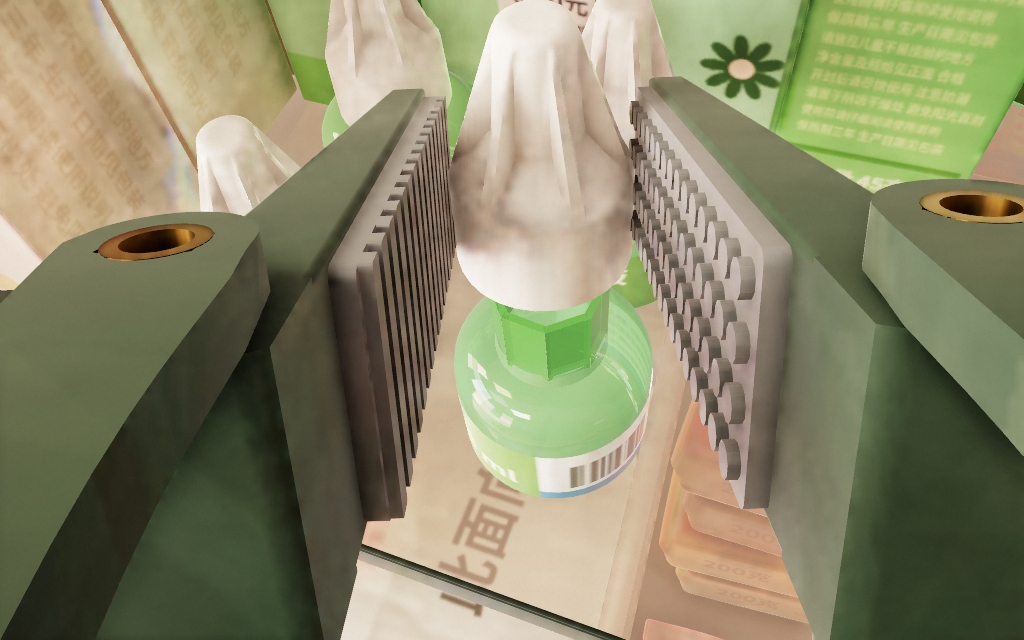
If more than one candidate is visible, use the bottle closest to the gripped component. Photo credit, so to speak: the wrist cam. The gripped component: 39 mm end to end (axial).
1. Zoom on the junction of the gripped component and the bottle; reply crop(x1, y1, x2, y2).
crop(270, 30, 820, 580)
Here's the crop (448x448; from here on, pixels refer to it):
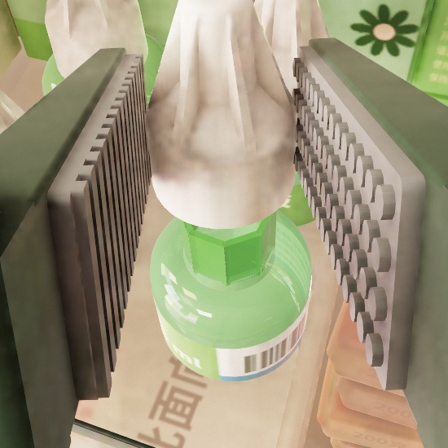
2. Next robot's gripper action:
Tilt the gripped component's rear end 5° toward the viewer, pivoting on its bottom. Shift the gripped component 5.4 mm away from the viewer. Then push it straight on.
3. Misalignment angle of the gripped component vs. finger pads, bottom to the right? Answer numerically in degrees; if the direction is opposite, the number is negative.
1
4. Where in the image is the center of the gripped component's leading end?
(223, 174)
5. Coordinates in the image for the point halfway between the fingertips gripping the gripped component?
(219, 114)
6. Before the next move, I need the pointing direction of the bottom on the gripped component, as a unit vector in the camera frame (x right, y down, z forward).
[0.06, 0.61, 0.79]
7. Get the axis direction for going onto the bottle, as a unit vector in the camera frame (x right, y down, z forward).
[0.07, 0.54, 0.84]
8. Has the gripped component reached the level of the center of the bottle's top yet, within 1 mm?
no
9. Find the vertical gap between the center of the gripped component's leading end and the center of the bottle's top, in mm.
17.3
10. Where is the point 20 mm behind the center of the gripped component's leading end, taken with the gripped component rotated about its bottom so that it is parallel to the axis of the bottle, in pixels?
(218, 99)
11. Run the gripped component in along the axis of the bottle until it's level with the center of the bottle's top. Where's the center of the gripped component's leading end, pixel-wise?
(226, 225)
